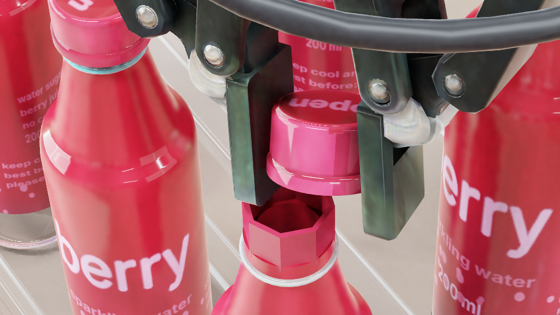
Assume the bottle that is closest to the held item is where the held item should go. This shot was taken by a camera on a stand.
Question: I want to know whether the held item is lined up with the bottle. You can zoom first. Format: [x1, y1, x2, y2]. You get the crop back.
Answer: [220, 20, 510, 310]
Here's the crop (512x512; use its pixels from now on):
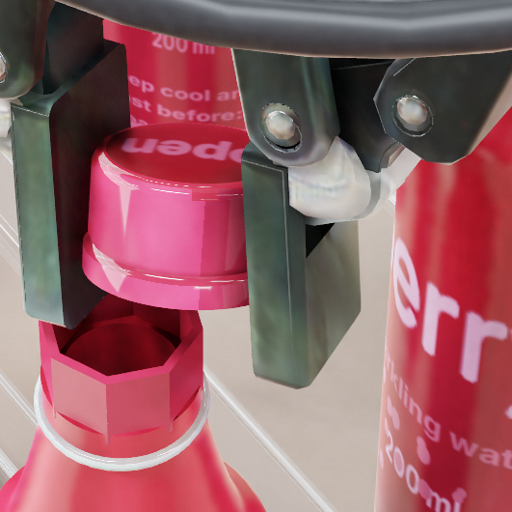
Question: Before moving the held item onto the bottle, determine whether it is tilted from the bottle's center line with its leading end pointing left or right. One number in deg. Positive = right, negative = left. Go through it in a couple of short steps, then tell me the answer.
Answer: Leading end at (186, 269)
10 mm back along its center line: (190, 202)
If it were straight, that would be at (186, 222)
The difference has a component of 5.0 px right
At about 7.27 px/mm, that's 5.0 / 7.27 = 0.7 mm
Its upper end leans asin(0.7 / 10) = 4° that way, so its leading end points left
=> -4
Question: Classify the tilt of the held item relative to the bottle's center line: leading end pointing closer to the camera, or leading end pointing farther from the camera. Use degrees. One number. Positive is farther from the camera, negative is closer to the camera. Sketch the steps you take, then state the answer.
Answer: If it were straight, the held item would be seen about 40° from end-on
It's seen about 68° from end-on
Its upper end leans 68 - 40 = 28° farther from the camera, so its leading end points closer to the camera
=> -28
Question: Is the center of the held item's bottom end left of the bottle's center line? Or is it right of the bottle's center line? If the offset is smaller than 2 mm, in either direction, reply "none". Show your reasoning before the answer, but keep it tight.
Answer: Leading end at (186, 269), bottle at (120, 318)
Gap along the axis ≈ 15.7 mm
Pushed straight on, it lands at (186, 339)
Its miss has a component of 66.4 px right
Scale that way ≈ 6.96 px/mm
Offset = 66.4 / 6.96 = 9.5 mm
=> Right
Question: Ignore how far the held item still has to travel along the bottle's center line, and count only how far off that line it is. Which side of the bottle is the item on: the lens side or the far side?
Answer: the lens side
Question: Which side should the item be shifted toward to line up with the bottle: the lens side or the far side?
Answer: the far side
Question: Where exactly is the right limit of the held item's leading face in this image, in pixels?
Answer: (291, 274)
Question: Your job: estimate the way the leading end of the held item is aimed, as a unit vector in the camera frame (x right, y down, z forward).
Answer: [-0.05, 0.93, 0.37]
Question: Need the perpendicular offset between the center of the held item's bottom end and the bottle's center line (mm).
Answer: 10.3
